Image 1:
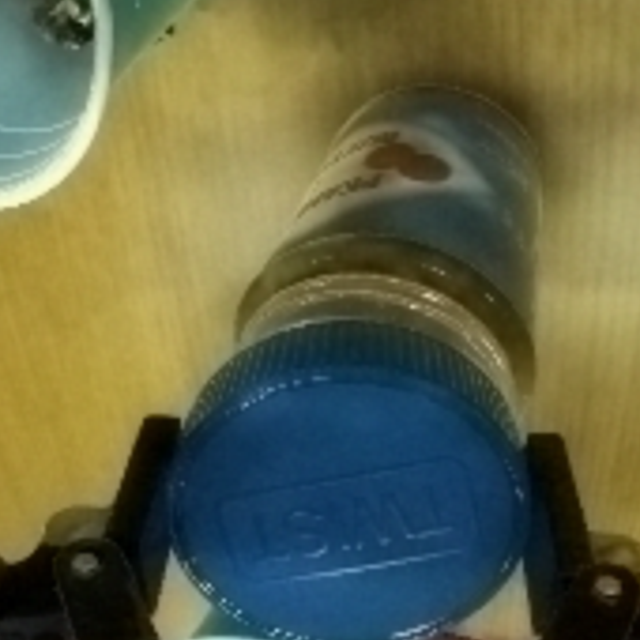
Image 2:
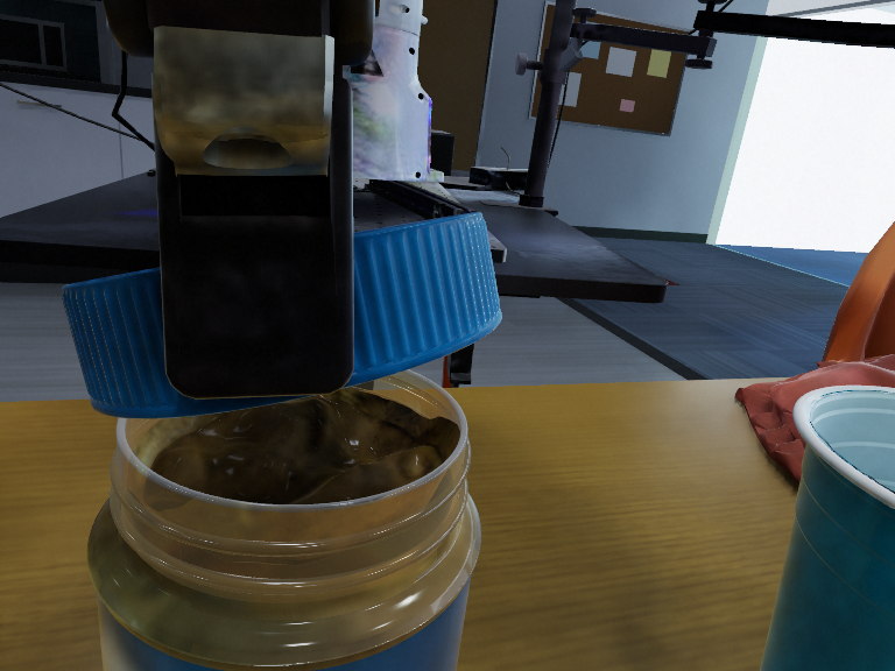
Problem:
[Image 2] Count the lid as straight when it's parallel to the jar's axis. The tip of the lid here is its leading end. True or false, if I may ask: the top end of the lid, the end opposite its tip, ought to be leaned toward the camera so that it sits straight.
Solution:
True

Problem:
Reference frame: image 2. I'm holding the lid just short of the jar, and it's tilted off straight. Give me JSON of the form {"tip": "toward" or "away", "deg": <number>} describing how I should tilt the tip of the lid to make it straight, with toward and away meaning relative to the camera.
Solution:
{"tip": "away", "deg": 11}

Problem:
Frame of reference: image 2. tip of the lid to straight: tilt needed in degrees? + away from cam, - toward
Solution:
+11°

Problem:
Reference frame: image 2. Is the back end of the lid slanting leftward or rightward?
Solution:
It slants leftward.

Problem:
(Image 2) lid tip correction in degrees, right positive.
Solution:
-15

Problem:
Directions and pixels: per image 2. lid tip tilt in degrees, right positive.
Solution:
15
